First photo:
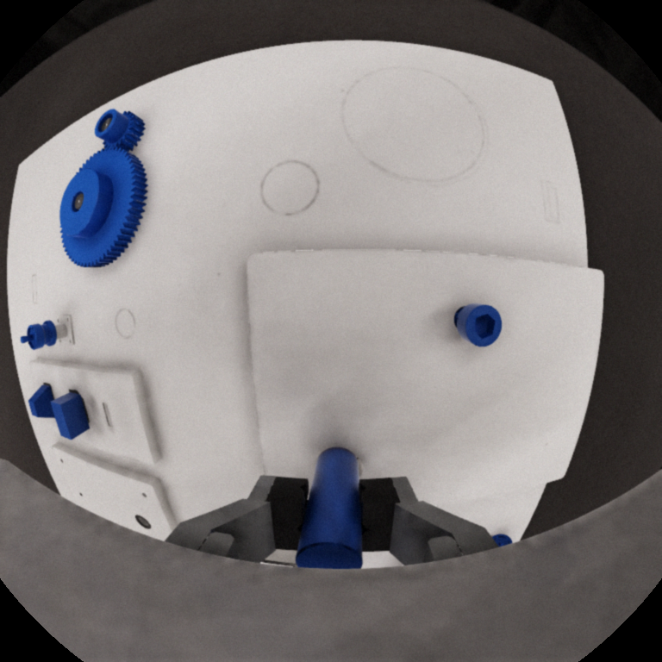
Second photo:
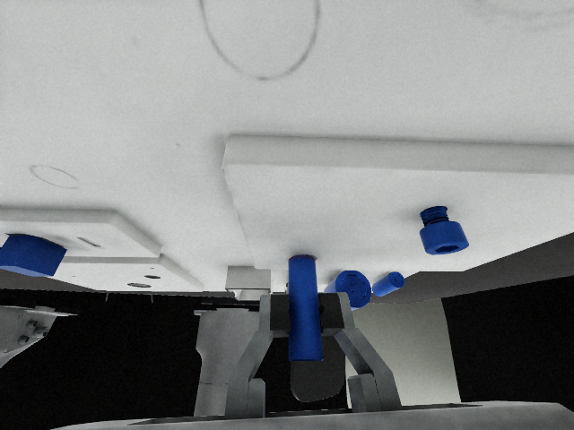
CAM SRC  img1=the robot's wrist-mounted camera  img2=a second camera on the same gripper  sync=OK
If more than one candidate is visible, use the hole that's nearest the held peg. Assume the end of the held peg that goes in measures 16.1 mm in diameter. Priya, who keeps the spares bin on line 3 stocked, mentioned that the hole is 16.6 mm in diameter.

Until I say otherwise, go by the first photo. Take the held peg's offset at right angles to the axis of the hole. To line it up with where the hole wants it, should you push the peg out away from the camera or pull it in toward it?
Push out
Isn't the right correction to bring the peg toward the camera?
No
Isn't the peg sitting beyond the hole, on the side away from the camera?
No
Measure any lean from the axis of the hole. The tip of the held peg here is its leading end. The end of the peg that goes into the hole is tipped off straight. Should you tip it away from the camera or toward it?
toward
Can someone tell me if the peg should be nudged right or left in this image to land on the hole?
It should be nudged right.
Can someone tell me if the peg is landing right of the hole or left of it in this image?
It's landing left of it.
